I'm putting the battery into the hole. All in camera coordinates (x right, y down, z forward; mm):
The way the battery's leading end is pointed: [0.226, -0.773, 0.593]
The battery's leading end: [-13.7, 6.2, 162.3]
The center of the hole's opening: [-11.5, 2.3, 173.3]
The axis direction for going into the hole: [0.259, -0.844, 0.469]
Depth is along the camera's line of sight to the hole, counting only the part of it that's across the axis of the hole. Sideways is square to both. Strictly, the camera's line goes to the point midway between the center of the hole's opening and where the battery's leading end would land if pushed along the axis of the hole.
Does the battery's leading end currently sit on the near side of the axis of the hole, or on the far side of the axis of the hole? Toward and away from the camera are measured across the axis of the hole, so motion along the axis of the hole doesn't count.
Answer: Near side

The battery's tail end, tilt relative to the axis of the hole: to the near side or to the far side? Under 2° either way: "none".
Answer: Near side

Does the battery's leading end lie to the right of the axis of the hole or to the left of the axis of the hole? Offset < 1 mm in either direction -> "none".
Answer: Left
